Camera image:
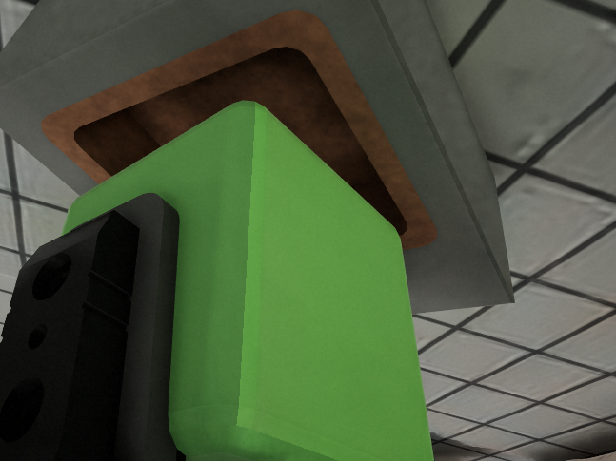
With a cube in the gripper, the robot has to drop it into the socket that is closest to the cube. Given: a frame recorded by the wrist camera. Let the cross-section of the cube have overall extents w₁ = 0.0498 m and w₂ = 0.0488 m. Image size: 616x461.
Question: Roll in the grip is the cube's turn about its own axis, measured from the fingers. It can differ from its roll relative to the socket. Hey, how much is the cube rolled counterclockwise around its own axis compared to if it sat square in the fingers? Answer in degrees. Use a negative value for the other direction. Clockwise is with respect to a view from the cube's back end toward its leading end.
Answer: +8

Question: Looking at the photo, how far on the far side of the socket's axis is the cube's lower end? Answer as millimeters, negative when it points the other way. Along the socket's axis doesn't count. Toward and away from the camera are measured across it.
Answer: -0.3

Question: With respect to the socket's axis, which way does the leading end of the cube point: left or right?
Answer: left

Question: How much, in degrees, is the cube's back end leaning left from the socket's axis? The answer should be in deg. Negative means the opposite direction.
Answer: -7

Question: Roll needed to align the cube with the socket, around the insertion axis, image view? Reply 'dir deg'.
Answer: cw 9
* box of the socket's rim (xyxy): [64, 38, 413, 270]
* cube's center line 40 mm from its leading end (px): (222, 418)
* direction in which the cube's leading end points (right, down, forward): [0.04, -0.78, 0.62]
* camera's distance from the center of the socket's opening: 11.5 cm
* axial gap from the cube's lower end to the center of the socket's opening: 7.7 mm
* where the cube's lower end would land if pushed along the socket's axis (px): (244, 184)
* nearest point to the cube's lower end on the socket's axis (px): (238, 213)
